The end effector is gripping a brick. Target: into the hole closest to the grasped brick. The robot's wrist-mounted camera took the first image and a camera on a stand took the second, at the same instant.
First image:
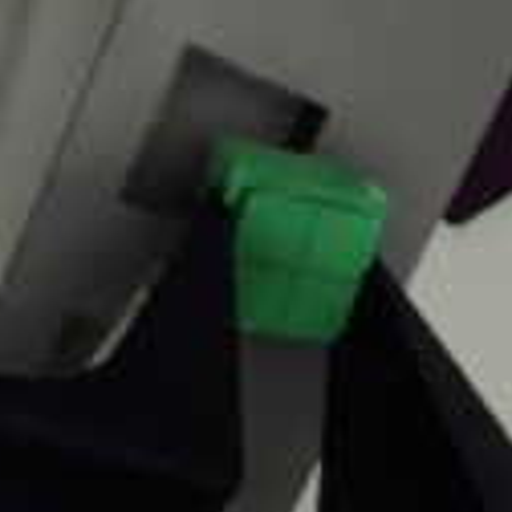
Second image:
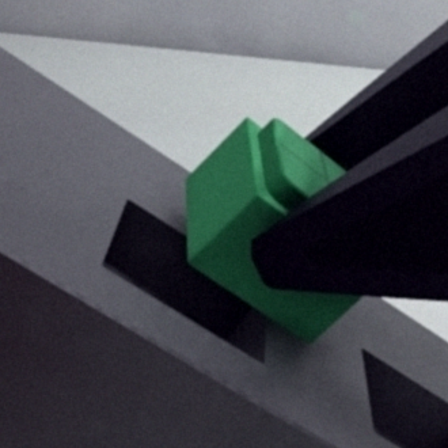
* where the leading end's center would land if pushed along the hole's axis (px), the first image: (263, 217)
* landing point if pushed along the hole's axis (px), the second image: (235, 274)
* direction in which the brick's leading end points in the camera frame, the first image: [-0.25, -0.40, 0.88]
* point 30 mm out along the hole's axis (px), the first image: (275, 192)
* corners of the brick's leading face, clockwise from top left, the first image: (217, 134), (362, 168), (317, 301), (177, 276)
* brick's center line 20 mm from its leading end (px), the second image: (314, 194)

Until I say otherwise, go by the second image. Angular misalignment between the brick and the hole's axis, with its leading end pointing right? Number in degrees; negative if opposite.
-8

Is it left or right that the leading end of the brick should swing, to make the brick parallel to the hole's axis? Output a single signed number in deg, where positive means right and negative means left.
8
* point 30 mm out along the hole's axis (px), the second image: (284, 154)

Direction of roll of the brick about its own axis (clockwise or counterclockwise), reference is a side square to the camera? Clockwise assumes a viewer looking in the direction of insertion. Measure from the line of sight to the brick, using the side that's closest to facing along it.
counterclockwise
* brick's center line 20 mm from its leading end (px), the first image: (291, 262)
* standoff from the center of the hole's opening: 3.9 mm

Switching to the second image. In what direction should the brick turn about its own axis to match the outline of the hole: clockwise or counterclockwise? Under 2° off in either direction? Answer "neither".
clockwise
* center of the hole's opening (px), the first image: (226, 153)
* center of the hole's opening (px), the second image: (192, 277)

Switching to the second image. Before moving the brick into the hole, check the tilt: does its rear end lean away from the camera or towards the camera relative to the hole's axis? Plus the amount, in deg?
towards, 3°

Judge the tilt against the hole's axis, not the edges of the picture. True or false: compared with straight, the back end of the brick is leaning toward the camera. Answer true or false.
true

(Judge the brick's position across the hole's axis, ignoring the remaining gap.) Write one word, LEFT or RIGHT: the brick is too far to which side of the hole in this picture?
RIGHT
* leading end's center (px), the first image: (269, 222)
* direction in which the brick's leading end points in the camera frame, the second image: [-0.70, 0.64, 0.30]
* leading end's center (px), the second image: (246, 260)

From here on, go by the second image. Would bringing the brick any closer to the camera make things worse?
No

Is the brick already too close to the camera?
No
